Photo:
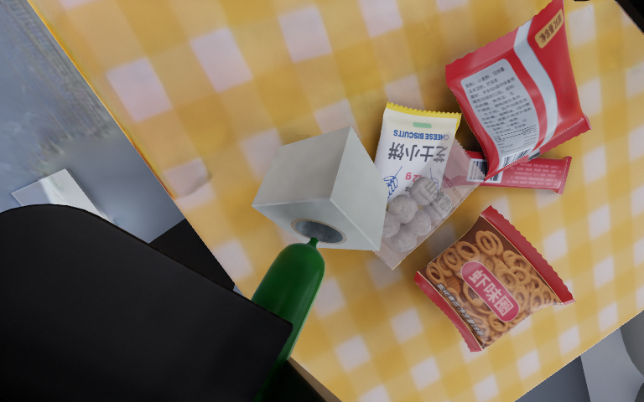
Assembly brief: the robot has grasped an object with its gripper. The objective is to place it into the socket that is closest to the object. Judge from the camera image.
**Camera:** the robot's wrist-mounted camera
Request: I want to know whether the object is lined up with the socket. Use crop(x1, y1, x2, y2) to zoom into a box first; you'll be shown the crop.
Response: crop(230, 160, 400, 330)
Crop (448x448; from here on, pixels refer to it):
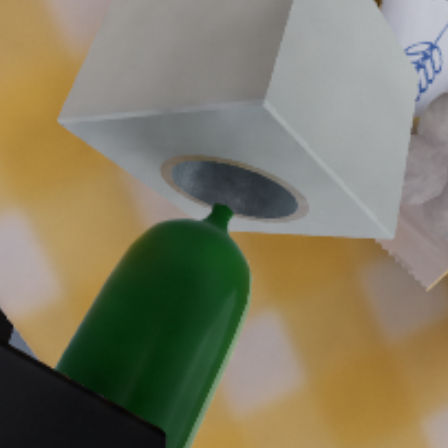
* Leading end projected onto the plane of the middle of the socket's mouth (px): (232, 182)
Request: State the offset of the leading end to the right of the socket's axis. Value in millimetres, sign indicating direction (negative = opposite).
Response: -1
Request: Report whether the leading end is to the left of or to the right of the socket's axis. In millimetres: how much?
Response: Left, 1 mm
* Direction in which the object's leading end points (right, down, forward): [0.42, -0.78, 0.47]
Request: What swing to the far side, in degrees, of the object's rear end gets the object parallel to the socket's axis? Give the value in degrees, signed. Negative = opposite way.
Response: 1
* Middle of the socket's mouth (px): (233, 191)
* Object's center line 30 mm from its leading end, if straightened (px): (168, 402)
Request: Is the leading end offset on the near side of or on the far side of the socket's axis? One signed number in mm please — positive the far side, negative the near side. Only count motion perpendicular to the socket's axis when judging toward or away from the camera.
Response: -4
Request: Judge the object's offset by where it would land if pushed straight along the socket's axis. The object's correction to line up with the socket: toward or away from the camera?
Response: Away
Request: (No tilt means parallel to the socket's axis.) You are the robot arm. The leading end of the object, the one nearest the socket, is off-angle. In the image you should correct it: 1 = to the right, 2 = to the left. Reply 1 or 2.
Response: 2
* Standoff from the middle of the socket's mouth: 4 mm
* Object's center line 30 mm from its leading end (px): (132, 387)
